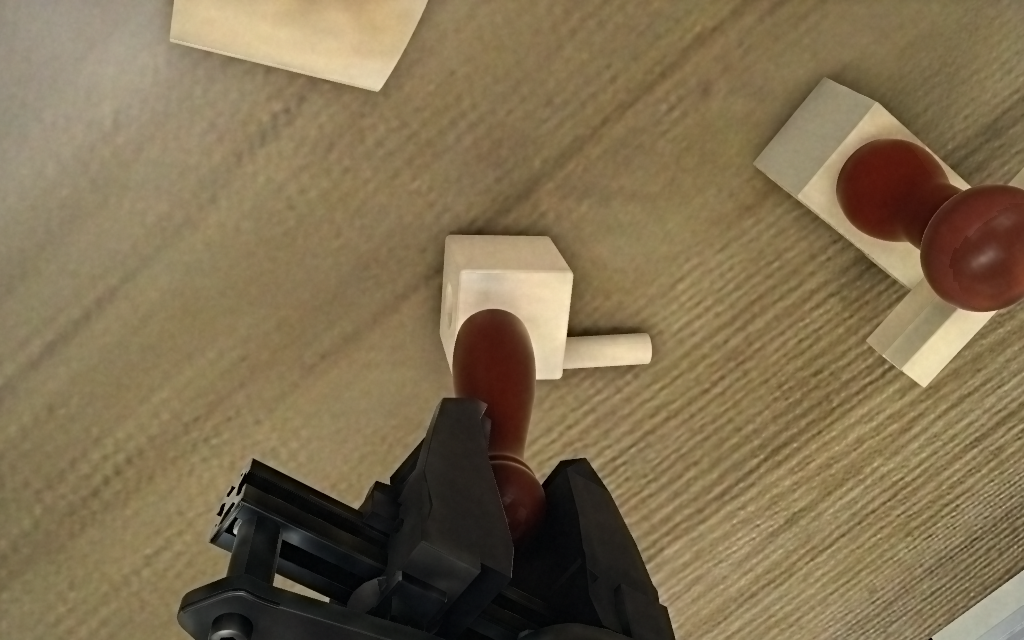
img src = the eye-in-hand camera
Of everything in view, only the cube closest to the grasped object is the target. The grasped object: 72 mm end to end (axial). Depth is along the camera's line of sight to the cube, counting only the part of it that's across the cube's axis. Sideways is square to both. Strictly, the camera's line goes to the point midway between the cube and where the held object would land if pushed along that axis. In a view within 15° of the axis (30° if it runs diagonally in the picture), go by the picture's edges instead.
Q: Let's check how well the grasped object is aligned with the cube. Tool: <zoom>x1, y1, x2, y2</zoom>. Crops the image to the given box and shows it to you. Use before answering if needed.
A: <zoom>220, 160, 640, 580</zoom>
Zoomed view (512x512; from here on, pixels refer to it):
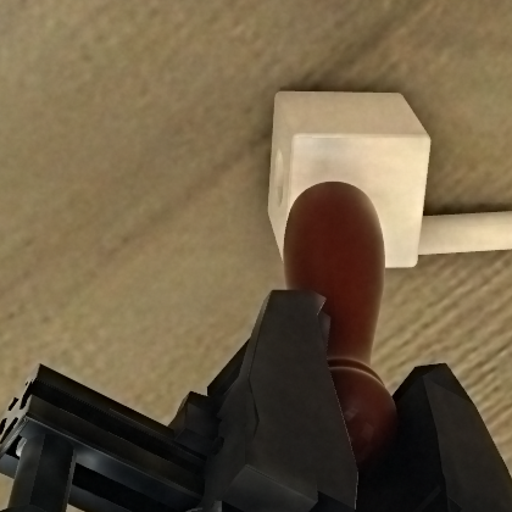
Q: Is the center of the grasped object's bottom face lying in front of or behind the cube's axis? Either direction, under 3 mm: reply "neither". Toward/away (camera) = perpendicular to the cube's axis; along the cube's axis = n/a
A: in front
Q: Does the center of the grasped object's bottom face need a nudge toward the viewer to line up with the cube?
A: no
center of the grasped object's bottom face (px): (332, 218)
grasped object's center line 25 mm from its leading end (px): (335, 287)
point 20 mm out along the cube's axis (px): (377, 250)
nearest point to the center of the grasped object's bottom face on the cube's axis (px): (368, 230)
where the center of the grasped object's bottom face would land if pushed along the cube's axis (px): (323, 193)
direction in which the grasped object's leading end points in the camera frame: [-0.03, -0.48, 0.87]
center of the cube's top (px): (357, 206)
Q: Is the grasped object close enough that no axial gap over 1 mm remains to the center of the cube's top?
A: no
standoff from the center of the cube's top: 11.4 mm
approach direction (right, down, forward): [-0.19, -0.42, 0.89]
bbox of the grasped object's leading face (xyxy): [288, 178, 377, 255]
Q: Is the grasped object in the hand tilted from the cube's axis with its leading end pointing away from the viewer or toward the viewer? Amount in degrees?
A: 1° toward
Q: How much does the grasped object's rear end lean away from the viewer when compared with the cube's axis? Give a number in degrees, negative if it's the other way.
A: 1
